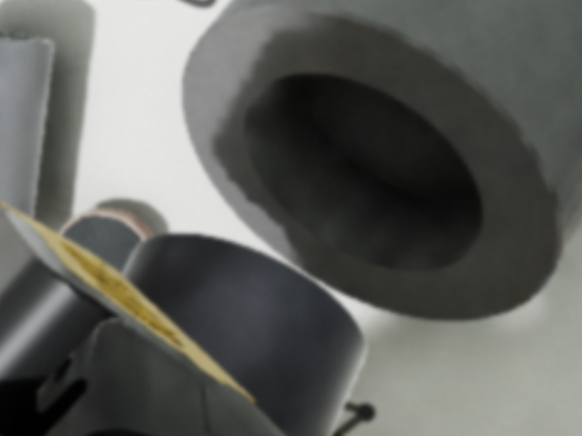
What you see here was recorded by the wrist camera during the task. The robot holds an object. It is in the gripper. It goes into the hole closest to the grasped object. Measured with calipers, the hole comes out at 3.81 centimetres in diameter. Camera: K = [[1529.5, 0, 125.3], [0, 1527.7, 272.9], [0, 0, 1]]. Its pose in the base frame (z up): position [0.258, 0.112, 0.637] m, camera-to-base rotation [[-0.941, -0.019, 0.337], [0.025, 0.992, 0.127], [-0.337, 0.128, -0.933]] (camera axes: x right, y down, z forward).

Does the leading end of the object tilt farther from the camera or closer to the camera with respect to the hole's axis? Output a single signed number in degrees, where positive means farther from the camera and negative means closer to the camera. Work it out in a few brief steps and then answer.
Leading end at [247, 306]
10 mm back along its center line: [218, 368]
If it were straight, that would be at [210, 359]
The difference has a component of 3.2 px farther from the camera
At about 3.49 px/mm, that's 3.2 / 3.49 = 0.9 mm
Its back end leans asin(0.9 / 10) = 5° that way, so its leading end points closer to the camera
=> -5
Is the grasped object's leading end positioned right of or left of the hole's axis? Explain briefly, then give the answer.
Leading end at [247, 306], hole at [359, 176]
Gap along the axis ≈ 28.4 mm
Pushed straight in, it lands at [345, 167]
Its miss has a component of 16.5 px left
Scale that way ≈ 6.96 px/mm
Offset = 16.5 / 6.96 = 2.4 mm
=> left
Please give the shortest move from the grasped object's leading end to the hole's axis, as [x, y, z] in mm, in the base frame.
[-1.9, 1.4, -0.4]
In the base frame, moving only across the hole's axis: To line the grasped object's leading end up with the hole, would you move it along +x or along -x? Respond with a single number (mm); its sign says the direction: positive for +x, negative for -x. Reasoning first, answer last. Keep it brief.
Move right ≈ 2.4 mm, along [-0.81, 0.58, -0.12]
Move farther from the camera ≈ 0.1 mm, along [0.49, 0.53, -0.69]
x: 2.4 × -0.81 + 0.1 × 0.49 = -1.9 mm
=> -1.9
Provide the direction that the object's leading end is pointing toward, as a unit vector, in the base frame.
[-0.25, -0.75, -0.62]
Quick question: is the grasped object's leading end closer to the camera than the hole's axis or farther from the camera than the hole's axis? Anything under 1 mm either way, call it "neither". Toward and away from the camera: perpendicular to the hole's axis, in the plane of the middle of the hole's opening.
neither
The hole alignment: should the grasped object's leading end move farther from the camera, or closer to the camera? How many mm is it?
farther, 0.1 mm
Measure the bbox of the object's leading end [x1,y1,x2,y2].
[133, 230, 367, 374]
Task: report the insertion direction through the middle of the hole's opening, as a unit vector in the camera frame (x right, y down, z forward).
[0.54, -0.70, 0.47]
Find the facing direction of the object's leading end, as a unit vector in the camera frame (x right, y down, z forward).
[0.42, -0.81, 0.40]
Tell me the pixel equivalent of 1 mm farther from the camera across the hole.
4.1
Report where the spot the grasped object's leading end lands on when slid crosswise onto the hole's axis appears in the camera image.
[262, 316]
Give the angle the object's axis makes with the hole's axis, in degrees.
10°
